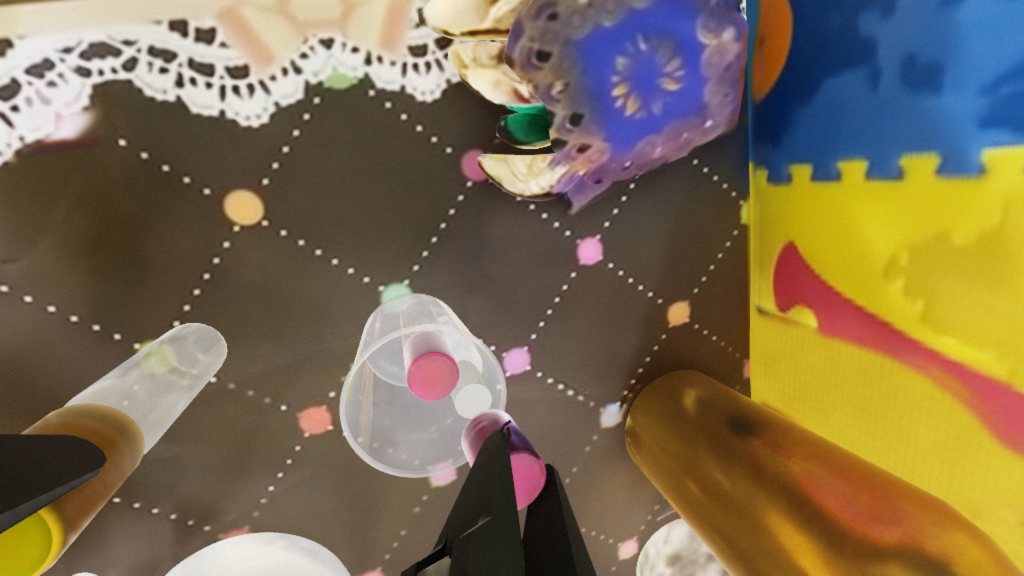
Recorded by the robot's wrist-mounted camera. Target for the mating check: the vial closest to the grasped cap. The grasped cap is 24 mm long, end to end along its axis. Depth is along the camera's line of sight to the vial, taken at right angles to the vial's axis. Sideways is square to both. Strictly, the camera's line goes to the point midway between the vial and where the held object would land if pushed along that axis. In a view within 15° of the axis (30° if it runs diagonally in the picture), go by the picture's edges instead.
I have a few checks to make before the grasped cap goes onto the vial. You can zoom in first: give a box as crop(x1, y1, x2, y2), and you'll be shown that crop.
crop(370, 380, 560, 570)
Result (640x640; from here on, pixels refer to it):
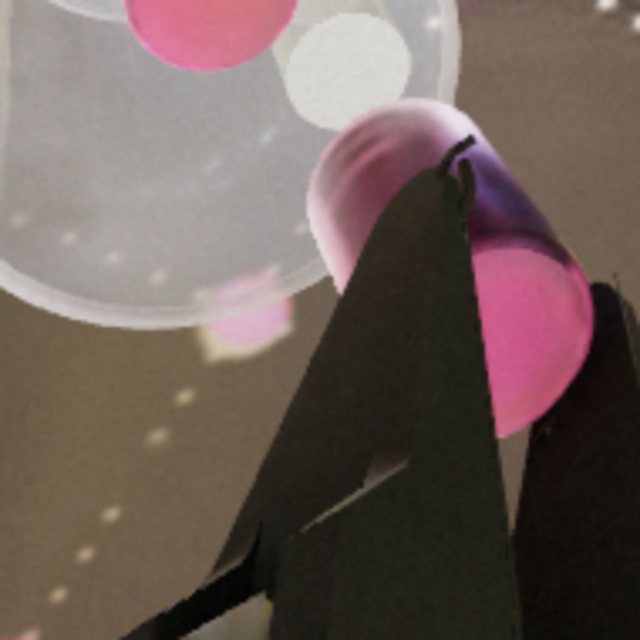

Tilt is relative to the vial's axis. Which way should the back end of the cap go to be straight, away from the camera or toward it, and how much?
Away from the camera, 2 degrees.

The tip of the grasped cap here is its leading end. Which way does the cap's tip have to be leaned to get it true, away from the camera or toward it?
Toward

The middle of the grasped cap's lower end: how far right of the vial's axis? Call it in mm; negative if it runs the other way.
0.2

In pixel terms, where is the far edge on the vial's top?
(370, 123)

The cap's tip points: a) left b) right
a

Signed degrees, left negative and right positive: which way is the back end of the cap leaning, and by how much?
+4°

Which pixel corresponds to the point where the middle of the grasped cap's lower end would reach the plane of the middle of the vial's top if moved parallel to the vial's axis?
(357, 88)

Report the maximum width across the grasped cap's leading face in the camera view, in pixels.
197

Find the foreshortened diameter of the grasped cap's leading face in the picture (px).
165

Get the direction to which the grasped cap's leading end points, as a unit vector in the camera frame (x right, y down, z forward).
[-0.33, -0.16, 0.93]

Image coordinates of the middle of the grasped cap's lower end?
(401, 189)

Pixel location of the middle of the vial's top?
(348, 72)

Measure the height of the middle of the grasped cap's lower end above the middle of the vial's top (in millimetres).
18.8
